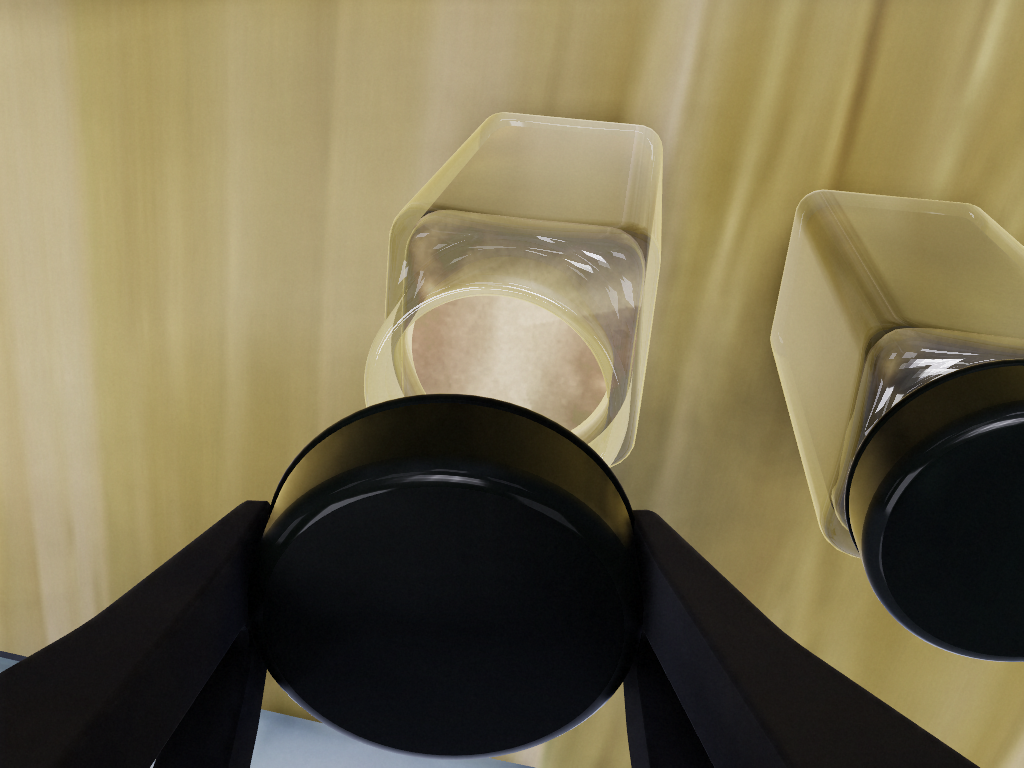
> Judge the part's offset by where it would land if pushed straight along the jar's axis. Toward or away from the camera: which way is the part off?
Away from the camera
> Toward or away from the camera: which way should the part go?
Toward the camera
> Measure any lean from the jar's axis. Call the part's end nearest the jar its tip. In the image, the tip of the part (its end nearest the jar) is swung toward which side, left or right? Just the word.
left
